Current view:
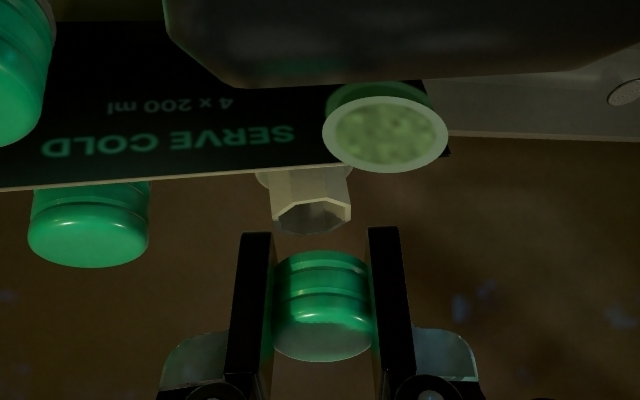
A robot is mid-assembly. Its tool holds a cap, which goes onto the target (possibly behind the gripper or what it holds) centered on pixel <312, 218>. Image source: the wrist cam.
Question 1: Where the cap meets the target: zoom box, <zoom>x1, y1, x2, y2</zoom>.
<zoom>130, 130, 400, 400</zoom>
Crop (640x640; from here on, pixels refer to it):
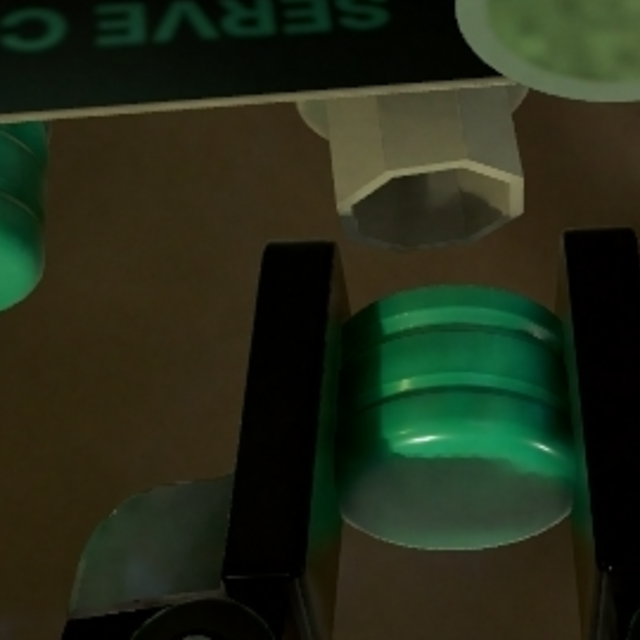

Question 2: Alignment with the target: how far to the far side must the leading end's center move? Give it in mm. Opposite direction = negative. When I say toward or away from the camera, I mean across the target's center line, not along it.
-9.4

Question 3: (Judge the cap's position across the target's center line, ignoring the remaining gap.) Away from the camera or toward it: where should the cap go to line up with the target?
Toward it

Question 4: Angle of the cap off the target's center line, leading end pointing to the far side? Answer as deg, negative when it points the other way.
+13

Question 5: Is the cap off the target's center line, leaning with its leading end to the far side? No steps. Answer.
yes

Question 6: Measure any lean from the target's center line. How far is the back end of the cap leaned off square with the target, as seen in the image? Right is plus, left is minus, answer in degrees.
-6°

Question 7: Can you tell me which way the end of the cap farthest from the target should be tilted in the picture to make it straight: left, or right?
Right

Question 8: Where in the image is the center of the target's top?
(432, 209)

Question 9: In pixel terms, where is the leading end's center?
(452, 353)

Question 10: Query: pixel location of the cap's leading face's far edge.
(459, 414)

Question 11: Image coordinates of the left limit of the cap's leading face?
(332, 360)

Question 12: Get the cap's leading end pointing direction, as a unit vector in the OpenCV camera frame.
[-0.02, -0.75, 0.66]

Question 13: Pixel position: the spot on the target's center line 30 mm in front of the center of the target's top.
(476, 499)

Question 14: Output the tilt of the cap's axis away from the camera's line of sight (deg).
58 degrees

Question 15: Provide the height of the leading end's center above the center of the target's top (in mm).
12.3 mm

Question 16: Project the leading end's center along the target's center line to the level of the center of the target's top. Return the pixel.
(436, 247)

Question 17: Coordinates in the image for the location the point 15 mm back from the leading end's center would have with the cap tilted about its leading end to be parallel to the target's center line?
(473, 495)
